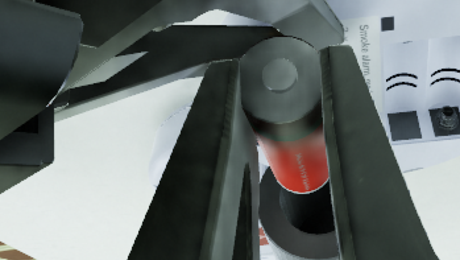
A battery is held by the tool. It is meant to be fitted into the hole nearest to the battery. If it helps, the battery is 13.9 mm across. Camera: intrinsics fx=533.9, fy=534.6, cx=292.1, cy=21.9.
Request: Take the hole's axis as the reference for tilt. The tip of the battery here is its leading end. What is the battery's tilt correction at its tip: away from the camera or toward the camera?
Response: The tip needs 14° toward the camera.

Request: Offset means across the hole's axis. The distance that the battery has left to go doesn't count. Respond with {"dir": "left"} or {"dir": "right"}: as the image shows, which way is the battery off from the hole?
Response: {"dir": "left"}

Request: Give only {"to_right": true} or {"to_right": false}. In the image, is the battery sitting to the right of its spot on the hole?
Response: {"to_right": false}

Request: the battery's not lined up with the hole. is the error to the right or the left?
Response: to the left

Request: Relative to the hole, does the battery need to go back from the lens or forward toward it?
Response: Forward toward the lens, 4.5 mm.

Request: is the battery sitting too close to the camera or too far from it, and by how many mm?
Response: too far from the camera, 4.5 mm

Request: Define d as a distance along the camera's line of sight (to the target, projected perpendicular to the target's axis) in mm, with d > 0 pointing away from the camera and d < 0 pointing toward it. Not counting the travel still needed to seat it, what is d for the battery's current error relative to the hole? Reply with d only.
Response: 4.5
